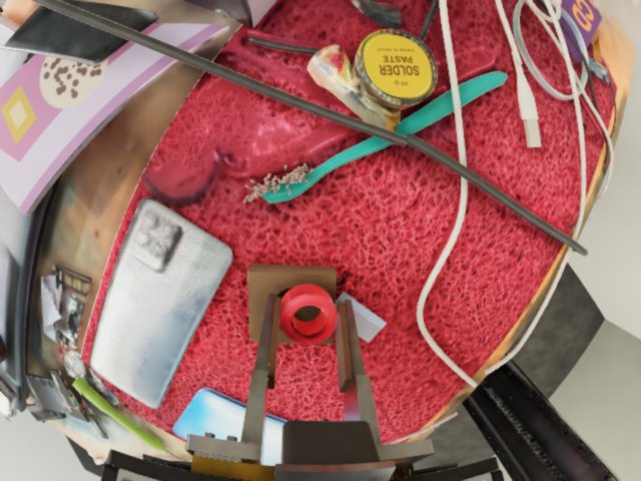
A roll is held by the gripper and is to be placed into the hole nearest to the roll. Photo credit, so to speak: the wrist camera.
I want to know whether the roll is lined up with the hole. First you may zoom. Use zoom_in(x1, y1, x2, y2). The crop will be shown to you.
zoom_in(250, 260, 380, 390)
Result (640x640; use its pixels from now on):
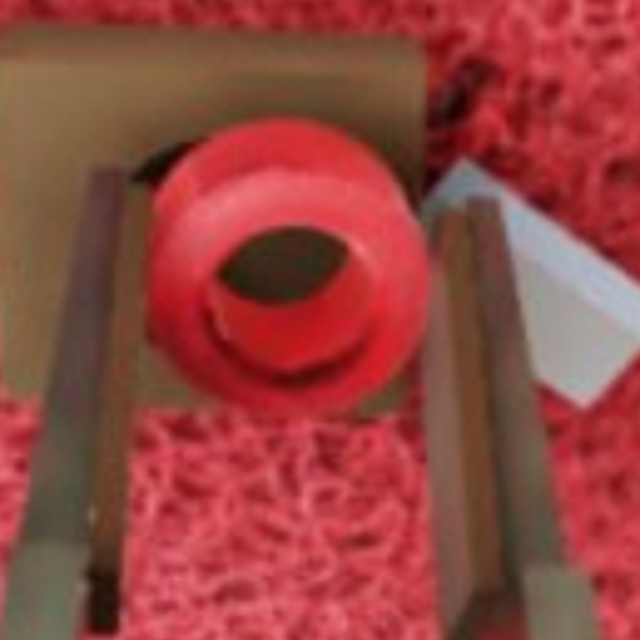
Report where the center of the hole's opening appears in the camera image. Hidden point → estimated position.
(229, 257)
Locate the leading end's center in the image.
(277, 241)
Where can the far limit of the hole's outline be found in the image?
(229, 369)
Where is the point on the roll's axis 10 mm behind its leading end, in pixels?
(286, 279)
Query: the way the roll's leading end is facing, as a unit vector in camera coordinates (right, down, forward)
[-0.14, -0.20, 0.97]
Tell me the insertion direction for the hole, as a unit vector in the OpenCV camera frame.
[-0.06, -0.21, 0.98]
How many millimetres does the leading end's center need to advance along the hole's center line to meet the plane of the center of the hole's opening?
5.1 mm
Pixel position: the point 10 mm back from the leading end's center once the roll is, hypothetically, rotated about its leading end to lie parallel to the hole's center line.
(278, 280)
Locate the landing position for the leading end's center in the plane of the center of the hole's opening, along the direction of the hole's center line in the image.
(277, 223)
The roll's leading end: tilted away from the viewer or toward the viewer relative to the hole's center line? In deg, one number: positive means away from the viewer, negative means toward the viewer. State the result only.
1
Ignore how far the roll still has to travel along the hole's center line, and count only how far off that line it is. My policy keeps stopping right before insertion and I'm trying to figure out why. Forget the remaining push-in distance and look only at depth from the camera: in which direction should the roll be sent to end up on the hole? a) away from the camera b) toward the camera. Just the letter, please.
a
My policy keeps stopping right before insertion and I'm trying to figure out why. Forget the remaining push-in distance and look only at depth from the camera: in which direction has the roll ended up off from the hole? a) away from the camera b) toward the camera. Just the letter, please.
b
